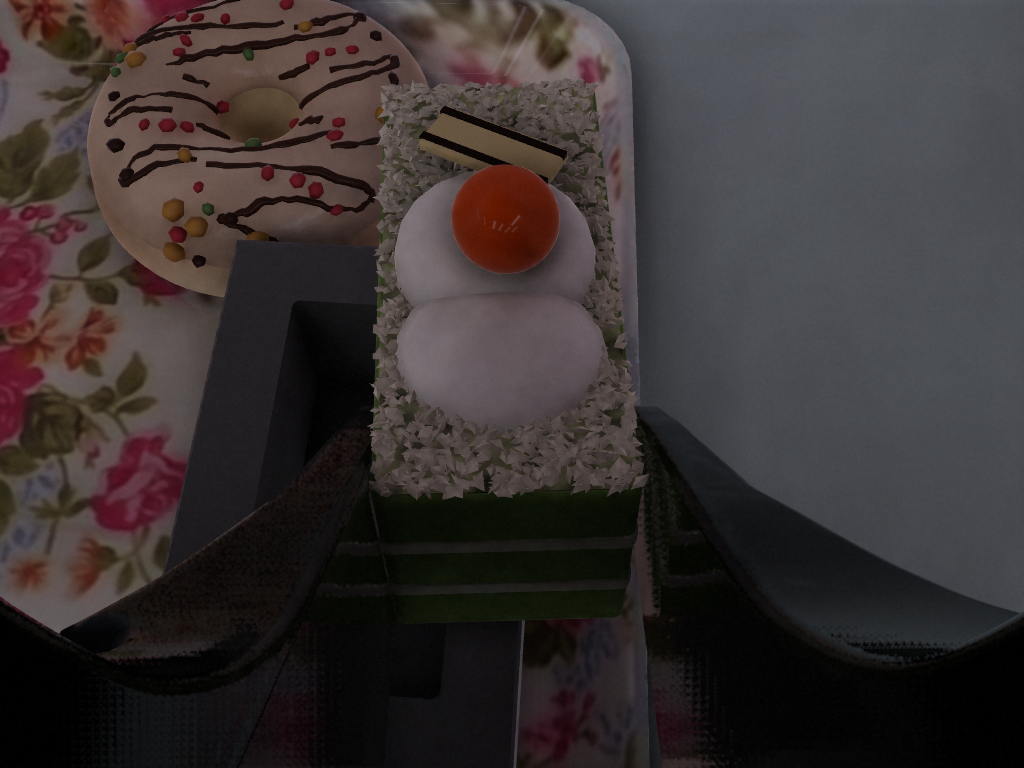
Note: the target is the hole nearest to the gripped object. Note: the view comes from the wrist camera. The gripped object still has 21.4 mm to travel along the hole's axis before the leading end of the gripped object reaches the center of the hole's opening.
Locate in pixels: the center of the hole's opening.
[359, 481]

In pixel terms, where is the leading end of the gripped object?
[501, 413]

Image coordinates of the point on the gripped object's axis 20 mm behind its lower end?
[499, 326]

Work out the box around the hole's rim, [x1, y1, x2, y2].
[220, 300, 475, 699]

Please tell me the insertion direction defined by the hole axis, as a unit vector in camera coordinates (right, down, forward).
[0.00, 0.49, 0.87]

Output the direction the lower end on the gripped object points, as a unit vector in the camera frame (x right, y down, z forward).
[0.00, 0.57, 0.82]

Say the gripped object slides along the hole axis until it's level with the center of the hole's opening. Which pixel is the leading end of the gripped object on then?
[502, 477]

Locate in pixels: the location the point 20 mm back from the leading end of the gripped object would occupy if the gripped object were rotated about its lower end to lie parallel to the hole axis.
[499, 337]

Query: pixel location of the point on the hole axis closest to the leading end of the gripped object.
[341, 417]

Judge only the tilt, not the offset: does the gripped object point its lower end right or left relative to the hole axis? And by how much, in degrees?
1° left

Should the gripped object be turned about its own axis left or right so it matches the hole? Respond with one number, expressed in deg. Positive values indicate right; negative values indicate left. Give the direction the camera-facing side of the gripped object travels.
-6

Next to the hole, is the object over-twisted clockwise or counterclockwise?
counterclockwise

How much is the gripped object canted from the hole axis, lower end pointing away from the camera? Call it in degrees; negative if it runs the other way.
-5

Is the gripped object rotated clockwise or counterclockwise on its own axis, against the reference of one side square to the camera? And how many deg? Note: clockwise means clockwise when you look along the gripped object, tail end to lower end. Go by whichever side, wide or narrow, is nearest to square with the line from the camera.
1° counterclockwise

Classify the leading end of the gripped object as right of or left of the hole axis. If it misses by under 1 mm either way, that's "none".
Right

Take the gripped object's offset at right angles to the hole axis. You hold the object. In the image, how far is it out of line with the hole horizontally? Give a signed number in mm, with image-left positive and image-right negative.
-22.2 mm

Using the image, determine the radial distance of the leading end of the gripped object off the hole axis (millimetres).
22.4
